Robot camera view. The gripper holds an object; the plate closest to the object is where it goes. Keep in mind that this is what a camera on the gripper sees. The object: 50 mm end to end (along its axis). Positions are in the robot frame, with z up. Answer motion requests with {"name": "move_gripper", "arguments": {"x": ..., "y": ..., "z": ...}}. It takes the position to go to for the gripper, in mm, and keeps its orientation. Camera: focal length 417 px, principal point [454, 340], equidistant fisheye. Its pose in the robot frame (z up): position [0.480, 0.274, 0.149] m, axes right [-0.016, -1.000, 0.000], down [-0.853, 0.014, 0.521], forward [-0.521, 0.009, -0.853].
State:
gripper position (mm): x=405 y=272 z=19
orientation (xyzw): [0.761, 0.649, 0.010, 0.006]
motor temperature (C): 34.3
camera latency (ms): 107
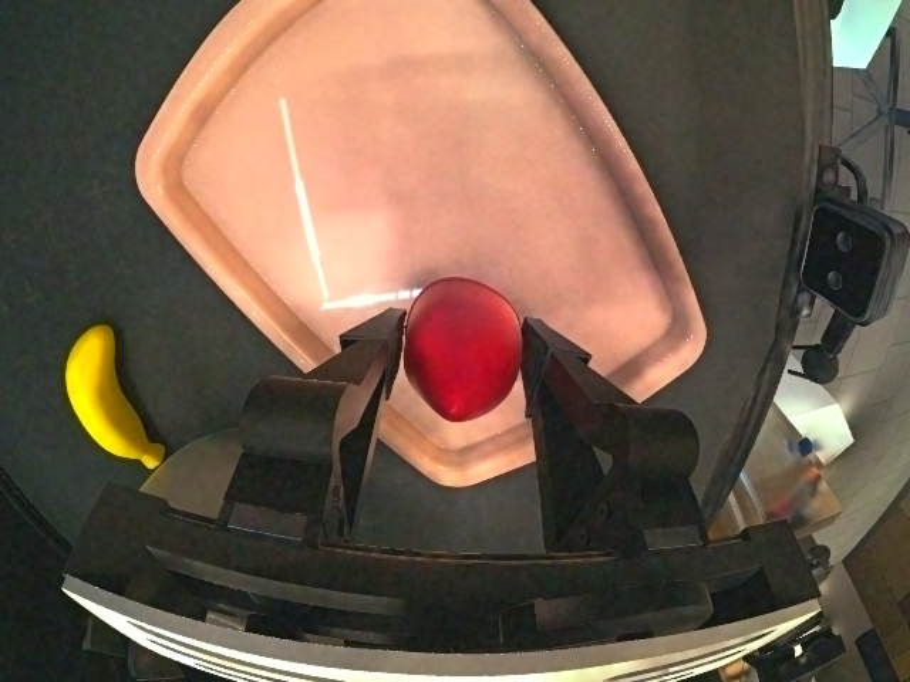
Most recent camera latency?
107 ms
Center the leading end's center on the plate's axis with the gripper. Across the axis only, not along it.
{"name": "move_gripper", "arguments": {"x": 436, "y": 279, "z": 19}}
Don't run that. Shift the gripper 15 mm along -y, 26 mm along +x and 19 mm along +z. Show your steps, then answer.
Now at x=405 y=272 z=19
Move by x=26 y=-15 z=19
x: 405 + 26 = 431
y: 272 - 15 = 257
z: 19 + 19 = 38
Final answer: {"name": "move_gripper", "arguments": {"x": 431, "y": 257, "z": 38}}
